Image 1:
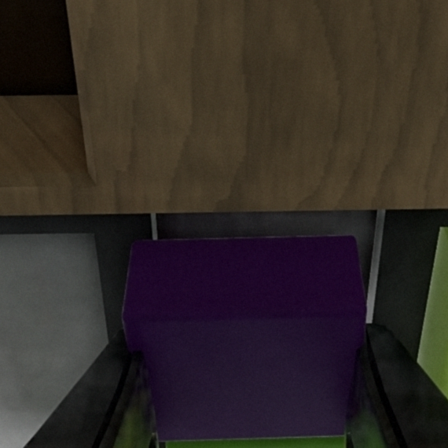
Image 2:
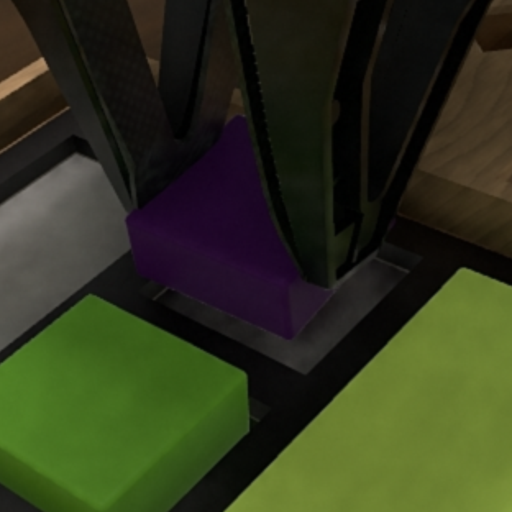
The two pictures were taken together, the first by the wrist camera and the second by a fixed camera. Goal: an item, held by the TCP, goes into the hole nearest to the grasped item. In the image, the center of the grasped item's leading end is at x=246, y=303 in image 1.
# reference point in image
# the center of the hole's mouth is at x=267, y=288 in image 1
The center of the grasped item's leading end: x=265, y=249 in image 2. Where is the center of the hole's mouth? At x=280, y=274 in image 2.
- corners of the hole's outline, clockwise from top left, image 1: x=149, y=206, x=387, y=202, x=368, y=358, x=162, y=363
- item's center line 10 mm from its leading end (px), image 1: x=247, y=374
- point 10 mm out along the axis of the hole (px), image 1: x=270, y=350
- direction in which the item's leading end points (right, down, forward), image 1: [-0.02, -0.59, 0.81]
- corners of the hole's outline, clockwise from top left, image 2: x=135, y=292, x=259, y=191, x=425, y=257, x=306, y=375
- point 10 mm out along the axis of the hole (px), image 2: x=278, y=219
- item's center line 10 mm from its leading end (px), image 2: x=259, y=196
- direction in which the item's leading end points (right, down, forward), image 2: [0.16, 0.69, 0.71]
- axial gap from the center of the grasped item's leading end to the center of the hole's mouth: 3.0 mm
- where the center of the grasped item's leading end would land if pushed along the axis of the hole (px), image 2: x=266, y=265
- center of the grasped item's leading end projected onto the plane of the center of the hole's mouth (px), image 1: x=245, y=286
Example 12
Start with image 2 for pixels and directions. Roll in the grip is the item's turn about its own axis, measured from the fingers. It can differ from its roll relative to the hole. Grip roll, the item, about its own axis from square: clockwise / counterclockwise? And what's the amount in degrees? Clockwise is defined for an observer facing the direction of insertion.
0 degrees
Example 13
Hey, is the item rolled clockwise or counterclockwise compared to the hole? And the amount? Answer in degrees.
counterclockwise, 1 degree
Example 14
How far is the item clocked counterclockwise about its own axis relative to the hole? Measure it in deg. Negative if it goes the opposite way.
1
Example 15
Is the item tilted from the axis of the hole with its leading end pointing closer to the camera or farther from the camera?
farther
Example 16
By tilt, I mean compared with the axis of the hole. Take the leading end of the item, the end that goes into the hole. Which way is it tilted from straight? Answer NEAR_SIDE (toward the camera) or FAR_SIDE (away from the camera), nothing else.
FAR_SIDE
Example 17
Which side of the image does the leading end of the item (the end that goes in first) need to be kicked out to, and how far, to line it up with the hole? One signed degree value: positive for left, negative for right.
4°
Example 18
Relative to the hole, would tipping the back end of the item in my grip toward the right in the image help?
Yes
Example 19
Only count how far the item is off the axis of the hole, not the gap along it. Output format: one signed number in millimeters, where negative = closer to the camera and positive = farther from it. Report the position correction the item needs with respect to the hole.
-2.1
